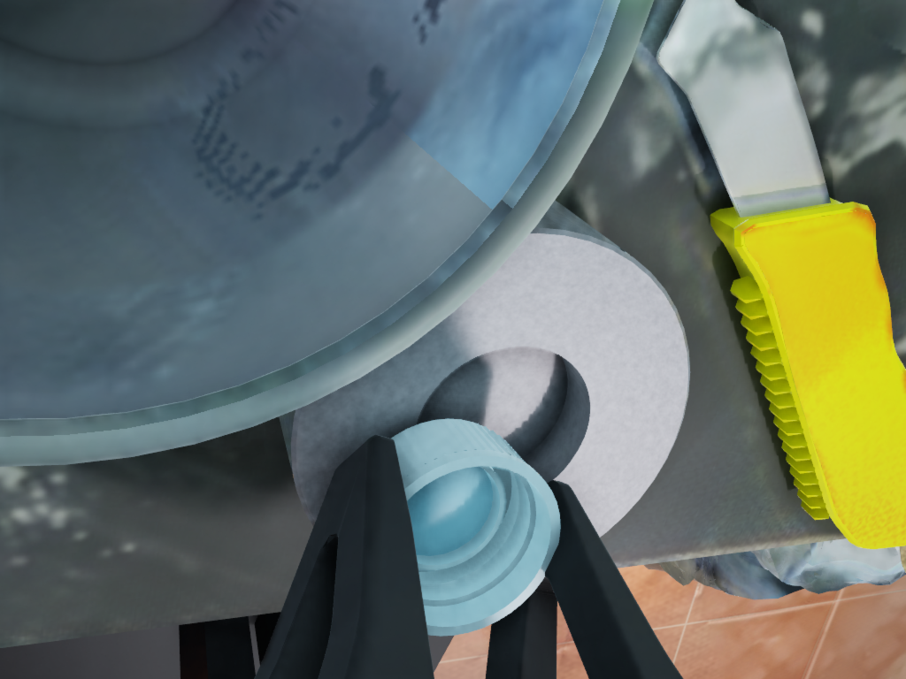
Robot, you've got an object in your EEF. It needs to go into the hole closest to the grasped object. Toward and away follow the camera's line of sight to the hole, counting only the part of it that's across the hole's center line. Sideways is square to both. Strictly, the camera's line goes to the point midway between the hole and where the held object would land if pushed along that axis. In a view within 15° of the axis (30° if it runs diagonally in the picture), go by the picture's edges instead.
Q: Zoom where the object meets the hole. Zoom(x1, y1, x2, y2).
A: zoom(220, 139, 760, 679)
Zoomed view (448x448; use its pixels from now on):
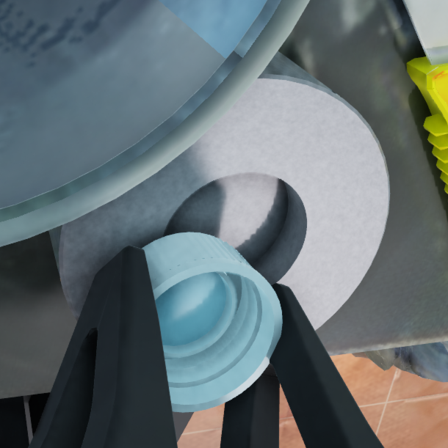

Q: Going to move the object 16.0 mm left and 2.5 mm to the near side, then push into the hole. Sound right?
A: Not yet. That move goes the wrong way. Tilt the object's back end 5.0° left and 5.3° to the far side, pivoting on its leading end. Shift the object 16.0 mm right and 2.5 mm to the near side. Then guide it straight in.
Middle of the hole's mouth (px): (235, 241)
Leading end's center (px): (177, 297)
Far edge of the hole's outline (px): (262, 293)
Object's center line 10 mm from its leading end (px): (194, 323)
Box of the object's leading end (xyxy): [106, 230, 245, 360]
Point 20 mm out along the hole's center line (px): (274, 299)
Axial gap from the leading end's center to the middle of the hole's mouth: 3.2 mm
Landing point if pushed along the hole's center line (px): (173, 288)
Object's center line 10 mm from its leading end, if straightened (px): (192, 328)
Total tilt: 7.3°
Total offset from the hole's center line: 16.2 mm
